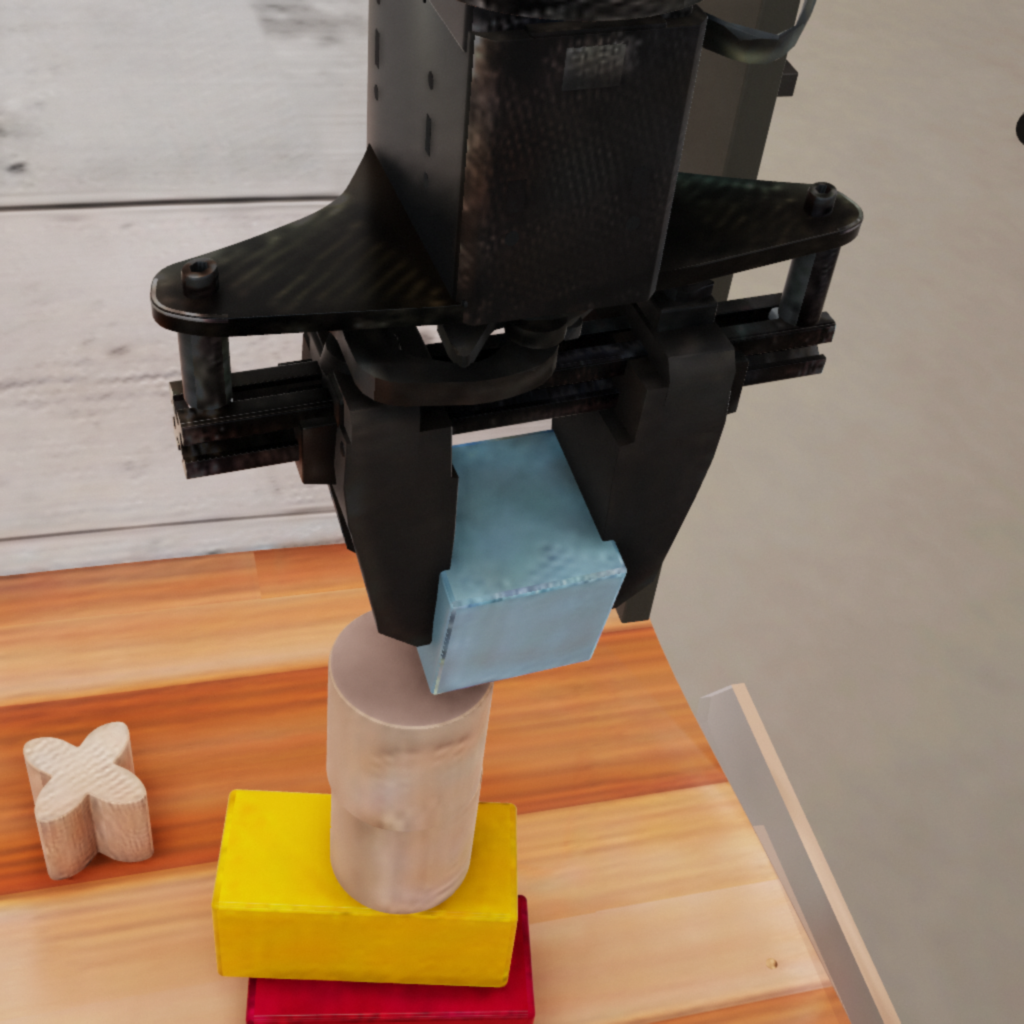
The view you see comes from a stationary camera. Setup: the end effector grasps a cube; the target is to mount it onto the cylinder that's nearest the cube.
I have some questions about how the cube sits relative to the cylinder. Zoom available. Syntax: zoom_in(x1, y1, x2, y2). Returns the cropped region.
zoom_in(220, 370, 700, 850)
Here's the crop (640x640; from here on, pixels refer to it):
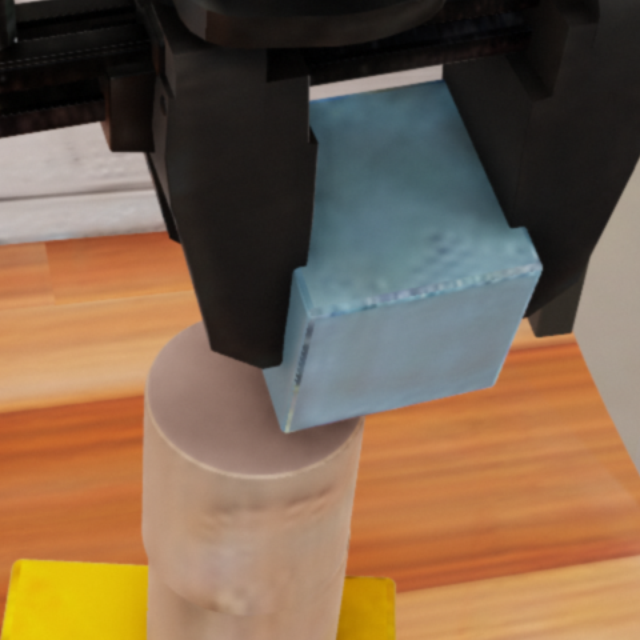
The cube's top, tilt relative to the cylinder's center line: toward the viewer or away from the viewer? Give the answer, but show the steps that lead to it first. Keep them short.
Lower end at [356, 314]
20 mm back along its center line: [377, 227]
If it were straight, that would be at [370, 203]
The difference has a component of 21.0 px toward the viewer
At about 5.54 px/mm, that's 21.0 / 5.54 = 3.8 mm
Its top leans asin(3.8 / 20) = 11° that way, so its lower end points away from the viewer
Answer: Toward
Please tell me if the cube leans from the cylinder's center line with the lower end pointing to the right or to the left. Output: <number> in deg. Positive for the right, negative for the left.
-3
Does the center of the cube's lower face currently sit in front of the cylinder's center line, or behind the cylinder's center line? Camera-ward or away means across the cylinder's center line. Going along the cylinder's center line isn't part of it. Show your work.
Lower end at [356, 314], cylinder at [256, 389]
Gap along the axis ≈ 8.0 mm
Pushed straight on, it lands at [350, 355]
Its miss has a component of 42.8 px away from the viewer
Scale that way ≈ 5.65 px/mm
Offset = 42.8 / 5.65 = 7.6 mm
Answer: Behind
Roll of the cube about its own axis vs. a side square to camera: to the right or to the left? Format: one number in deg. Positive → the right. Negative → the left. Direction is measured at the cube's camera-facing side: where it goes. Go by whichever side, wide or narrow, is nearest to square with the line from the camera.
29
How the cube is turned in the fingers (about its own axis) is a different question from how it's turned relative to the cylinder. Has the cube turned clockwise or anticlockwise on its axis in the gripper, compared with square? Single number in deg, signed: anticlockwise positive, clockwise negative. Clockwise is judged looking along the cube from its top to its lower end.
-1
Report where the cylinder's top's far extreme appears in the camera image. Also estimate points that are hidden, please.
[267, 308]
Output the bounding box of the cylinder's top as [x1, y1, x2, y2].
[145, 308, 366, 476]
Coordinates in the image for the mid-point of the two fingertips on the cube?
[368, 273]
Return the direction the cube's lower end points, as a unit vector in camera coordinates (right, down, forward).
[-0.15, 0.59, 0.80]
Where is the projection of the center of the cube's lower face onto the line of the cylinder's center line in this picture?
[259, 347]
